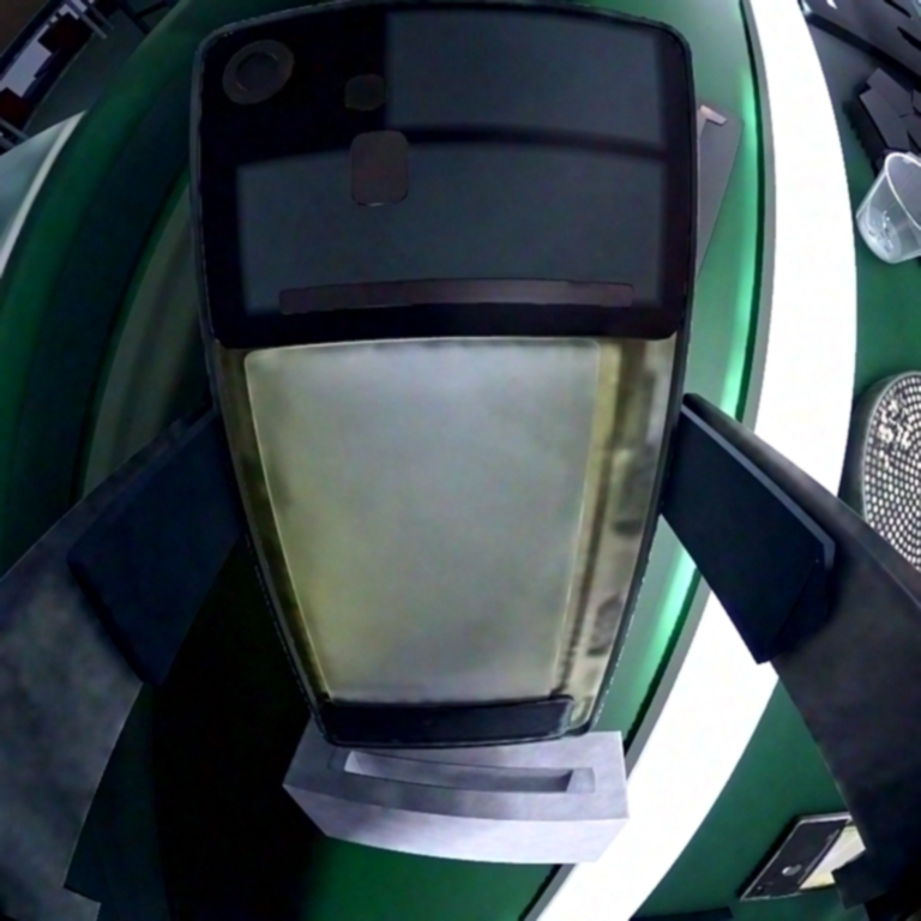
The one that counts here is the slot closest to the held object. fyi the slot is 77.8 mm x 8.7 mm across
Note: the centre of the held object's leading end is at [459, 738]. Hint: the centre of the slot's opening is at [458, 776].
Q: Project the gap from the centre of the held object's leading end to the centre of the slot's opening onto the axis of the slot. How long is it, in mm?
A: 26.7 mm

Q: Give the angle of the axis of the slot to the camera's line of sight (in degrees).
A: 25

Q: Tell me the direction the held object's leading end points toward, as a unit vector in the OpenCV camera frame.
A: [0.01, 0.90, 0.43]

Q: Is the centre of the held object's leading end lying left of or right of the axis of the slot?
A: right

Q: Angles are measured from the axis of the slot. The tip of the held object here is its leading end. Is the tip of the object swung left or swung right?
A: It's swung left.

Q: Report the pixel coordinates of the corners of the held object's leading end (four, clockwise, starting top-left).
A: [334, 726], [581, 715], [587, 737], [331, 748]

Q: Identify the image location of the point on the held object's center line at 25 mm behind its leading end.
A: [457, 691]

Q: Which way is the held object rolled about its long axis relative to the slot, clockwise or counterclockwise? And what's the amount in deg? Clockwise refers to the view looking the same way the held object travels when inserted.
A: 10° counterclockwise

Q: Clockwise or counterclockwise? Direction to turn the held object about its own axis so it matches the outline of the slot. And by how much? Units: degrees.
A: 10° clockwise

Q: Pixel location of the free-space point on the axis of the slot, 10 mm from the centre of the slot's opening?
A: [456, 764]

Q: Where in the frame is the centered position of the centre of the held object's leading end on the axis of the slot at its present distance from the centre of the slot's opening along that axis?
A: [453, 739]

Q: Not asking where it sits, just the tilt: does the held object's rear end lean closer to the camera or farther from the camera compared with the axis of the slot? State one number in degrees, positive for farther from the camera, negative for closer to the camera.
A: -1

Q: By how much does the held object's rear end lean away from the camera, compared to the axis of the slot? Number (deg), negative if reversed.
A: -1

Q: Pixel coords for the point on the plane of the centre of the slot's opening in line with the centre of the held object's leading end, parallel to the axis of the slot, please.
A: [463, 775]
